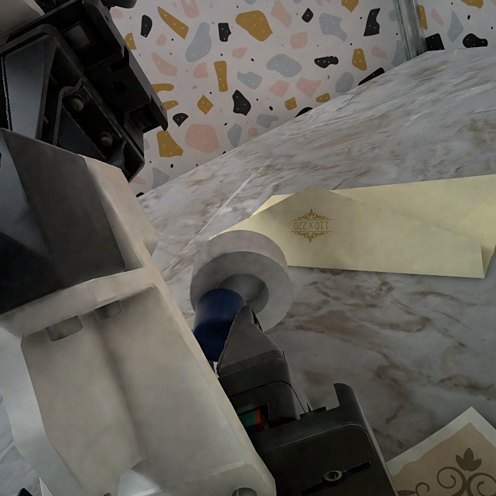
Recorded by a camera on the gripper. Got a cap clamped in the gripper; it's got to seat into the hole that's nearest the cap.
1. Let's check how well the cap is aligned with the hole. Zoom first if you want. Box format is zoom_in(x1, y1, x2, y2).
zoom_in(110, 210, 290, 390)
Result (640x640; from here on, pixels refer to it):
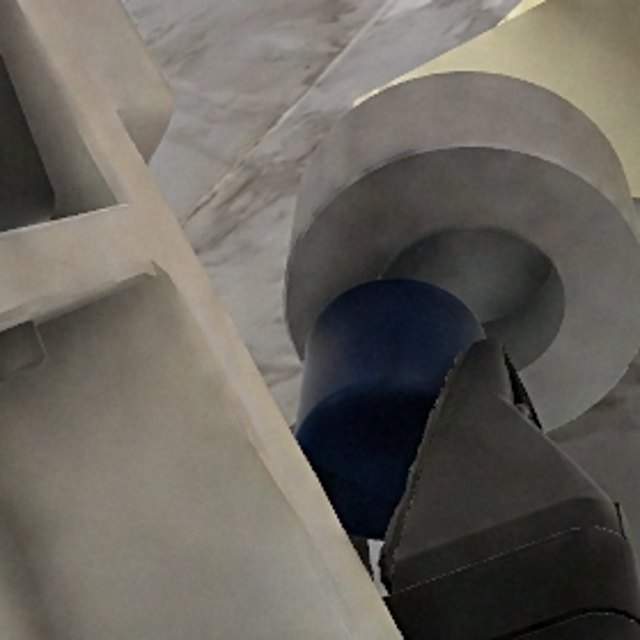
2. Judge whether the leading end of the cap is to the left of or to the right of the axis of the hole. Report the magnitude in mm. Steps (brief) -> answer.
Leading end at (396, 354), hole at (468, 306)
Gap along the axis ≈ 0.9 mm
Pushed straight in, it lands at (397, 350)
Its miss has a component of 72.5 px left
Scale that way ≈ 6.99 px/mm
Offset = 72.5 / 6.99 = 10.4 mm
Answer: left, 10.4 mm
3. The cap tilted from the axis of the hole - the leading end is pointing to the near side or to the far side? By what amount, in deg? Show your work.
Leading end at (396, 354)
20 mm back along its center line: (393, 442)
If it were straight, that would be at (395, 446)
The difference has a component of 3.2 px to the near side
At about 5.99 px/mm, that's 3.2 / 5.99 = 0.5 mm
Its rear end leans asin(0.5 / 20) = 1° that way, so its leading end points to the far side
Answer: far side, 1°
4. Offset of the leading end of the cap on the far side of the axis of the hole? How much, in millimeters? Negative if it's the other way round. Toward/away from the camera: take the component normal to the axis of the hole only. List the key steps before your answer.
Leading end at (396, 354), hole at (468, 306)
Gap along the axis ≈ 0.9 mm
Pushed straight in, it lands at (397, 350)
Its miss has a component of 42.2 px to the far side
Scale that way ≈ 5.74 px/mm
Offset = 42.2 / 5.74 = 7.4 mm
Answer: 7.4
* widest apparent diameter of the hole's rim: 194 px
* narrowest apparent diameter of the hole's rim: 160 px
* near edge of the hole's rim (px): (468, 223)
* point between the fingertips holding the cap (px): (408, 410)
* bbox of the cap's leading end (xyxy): [305, 277, 486, 427]
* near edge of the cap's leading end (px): (394, 276)
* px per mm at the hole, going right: 7.0
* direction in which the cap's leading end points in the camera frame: [-0.04, -0.44, 0.90]
